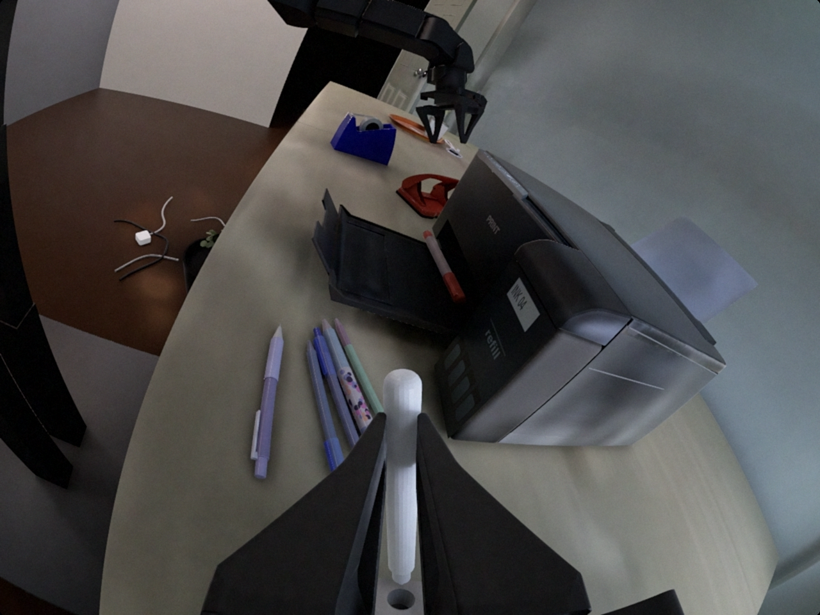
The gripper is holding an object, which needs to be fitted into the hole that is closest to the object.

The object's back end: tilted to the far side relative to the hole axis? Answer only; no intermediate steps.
No

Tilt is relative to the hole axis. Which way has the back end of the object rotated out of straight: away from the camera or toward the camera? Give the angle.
Toward the camera, 6.3°

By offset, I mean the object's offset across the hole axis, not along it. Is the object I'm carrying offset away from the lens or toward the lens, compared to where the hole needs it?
It's offset away from the lens.

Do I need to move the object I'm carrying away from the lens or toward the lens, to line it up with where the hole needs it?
I need to move it toward the lens.

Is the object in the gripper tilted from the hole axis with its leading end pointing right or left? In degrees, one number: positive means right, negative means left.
+4.3

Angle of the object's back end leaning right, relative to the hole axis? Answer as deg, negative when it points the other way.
-4.3
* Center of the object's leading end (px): [401, 583]
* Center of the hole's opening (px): [401, 599]
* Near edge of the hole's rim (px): [399, 609]
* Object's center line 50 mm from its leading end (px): [401, 523]
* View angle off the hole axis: 34.0°
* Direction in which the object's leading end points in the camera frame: [-0.02, 0.97, 0.25]
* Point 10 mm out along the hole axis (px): [403, 588]
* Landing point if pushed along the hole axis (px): [401, 585]
